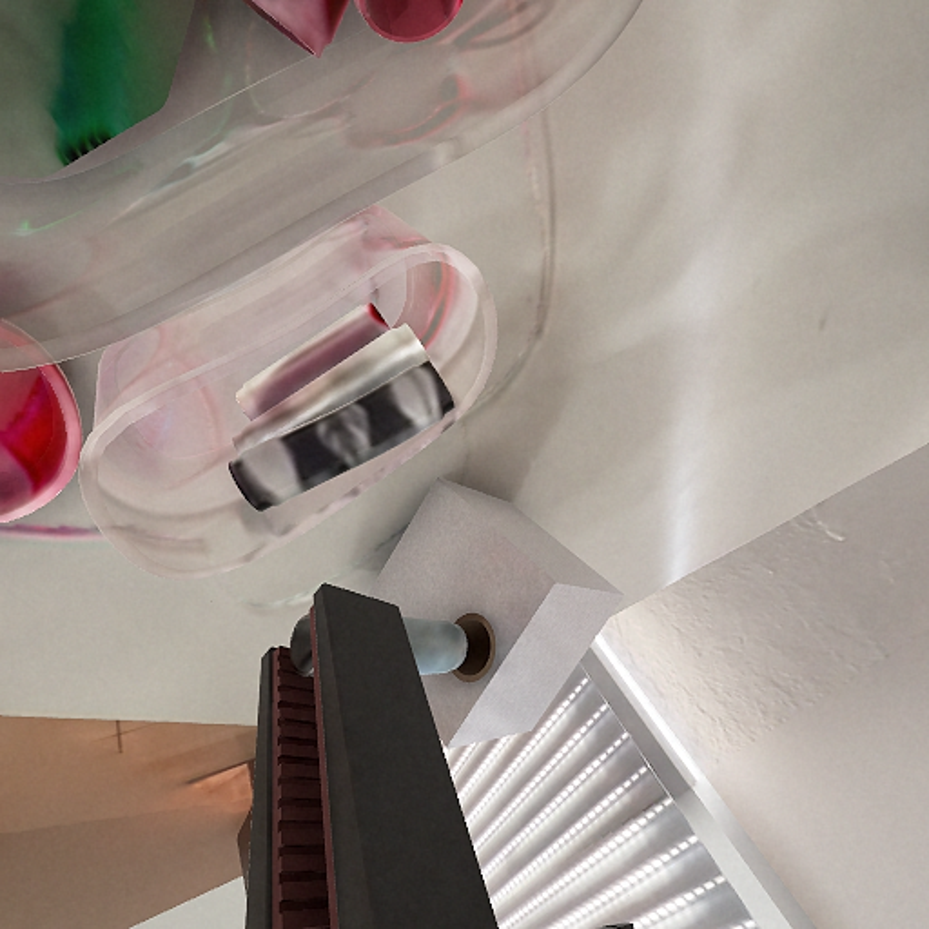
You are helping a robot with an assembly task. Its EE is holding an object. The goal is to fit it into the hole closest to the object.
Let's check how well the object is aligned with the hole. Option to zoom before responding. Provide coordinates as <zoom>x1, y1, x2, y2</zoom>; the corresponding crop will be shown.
<zoom>360, 540, 550, 730</zoom>
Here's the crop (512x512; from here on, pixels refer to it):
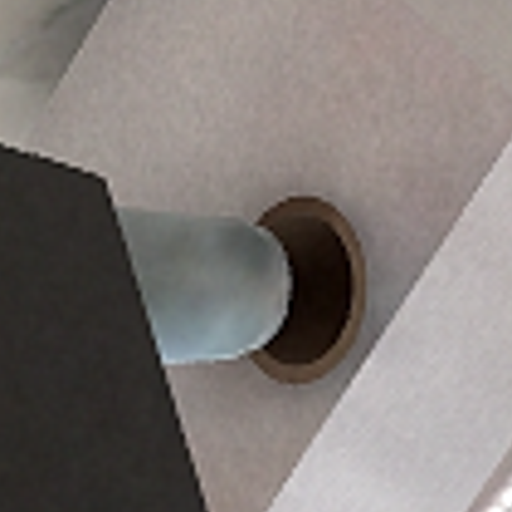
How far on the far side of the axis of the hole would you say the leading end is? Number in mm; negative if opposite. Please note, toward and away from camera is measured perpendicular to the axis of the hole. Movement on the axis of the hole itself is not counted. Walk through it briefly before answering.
Leading end at x=246, y=286, hole at x=297, y=288
Gap along the axis ≈ 4.1 mm
Pushed straight in, it lands at x=269, y=286
Its miss has a component of 27.9 px away from the camera
Scale that way ≈ 6.53 px/mm
Offset = 27.9 / 6.53 = 4.3 mm
Answer: 4.3
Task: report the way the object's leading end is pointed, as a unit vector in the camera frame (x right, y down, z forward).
[0.63, 0.27, 0.73]
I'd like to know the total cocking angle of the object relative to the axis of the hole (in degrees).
1°
